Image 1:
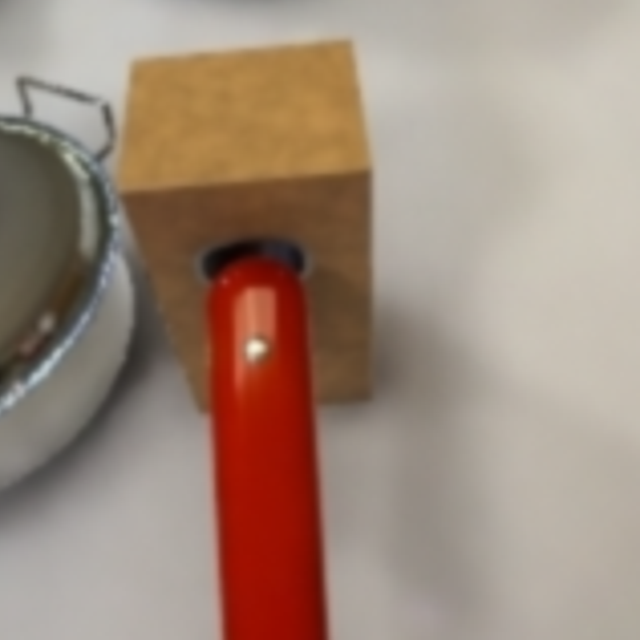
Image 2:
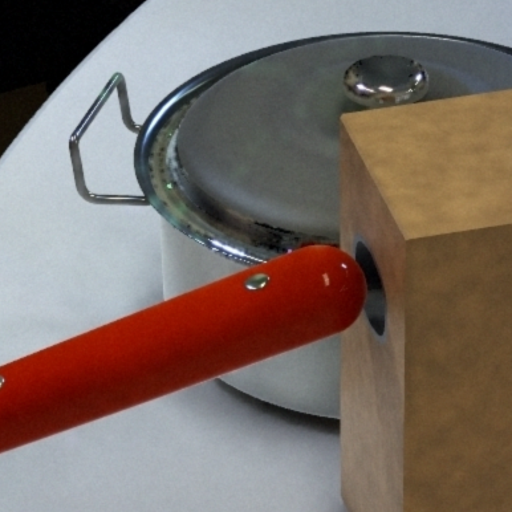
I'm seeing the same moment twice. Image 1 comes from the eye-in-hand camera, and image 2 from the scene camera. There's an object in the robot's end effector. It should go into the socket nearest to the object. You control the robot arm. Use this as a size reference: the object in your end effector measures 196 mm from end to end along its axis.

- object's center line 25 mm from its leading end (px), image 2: (230, 324)

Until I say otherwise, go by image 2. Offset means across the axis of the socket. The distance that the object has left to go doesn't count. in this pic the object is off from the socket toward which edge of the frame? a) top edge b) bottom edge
a

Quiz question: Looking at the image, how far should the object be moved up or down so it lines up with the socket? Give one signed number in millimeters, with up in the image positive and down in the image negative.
-2.6 mm
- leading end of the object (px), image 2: (363, 273)

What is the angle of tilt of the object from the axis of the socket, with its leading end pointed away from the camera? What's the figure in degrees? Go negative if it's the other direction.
-8
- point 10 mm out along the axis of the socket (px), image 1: (254, 311)
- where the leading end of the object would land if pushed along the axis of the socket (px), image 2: (371, 272)
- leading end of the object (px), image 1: (255, 259)
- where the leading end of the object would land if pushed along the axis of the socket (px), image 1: (254, 253)

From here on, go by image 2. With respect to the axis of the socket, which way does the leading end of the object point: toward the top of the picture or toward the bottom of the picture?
up

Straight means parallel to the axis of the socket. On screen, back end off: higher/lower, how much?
Lower, 12°
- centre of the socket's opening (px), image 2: (370, 288)
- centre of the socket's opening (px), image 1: (253, 265)
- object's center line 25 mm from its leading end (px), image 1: (263, 398)

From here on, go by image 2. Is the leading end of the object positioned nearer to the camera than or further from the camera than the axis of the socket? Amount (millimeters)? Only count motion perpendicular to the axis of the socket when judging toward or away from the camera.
2.6 mm nearer

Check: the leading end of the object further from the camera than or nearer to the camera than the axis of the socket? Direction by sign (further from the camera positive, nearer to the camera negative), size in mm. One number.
-2.6
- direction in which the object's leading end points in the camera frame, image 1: [-0.07, -0.88, 0.46]
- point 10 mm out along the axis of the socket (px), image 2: (315, 296)
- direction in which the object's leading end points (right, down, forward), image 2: [0.93, -0.35, 0.03]
